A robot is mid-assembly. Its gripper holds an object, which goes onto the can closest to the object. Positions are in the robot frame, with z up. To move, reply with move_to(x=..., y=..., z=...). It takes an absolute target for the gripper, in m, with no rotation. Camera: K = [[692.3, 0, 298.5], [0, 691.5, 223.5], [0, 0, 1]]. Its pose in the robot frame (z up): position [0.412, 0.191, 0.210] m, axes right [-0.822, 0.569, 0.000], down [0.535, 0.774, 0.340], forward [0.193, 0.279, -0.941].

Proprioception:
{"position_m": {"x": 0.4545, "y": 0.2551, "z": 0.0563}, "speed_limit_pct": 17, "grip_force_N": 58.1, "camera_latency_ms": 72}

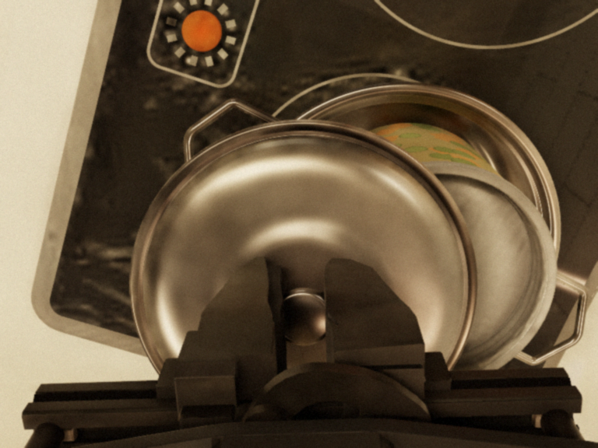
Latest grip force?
58.1 N

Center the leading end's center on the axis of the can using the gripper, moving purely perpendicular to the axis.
move_to(x=0.4258, y=0.2744, z=0.0563)

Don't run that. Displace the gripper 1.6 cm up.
move_to(x=0.4545, y=0.2551, z=0.0723)
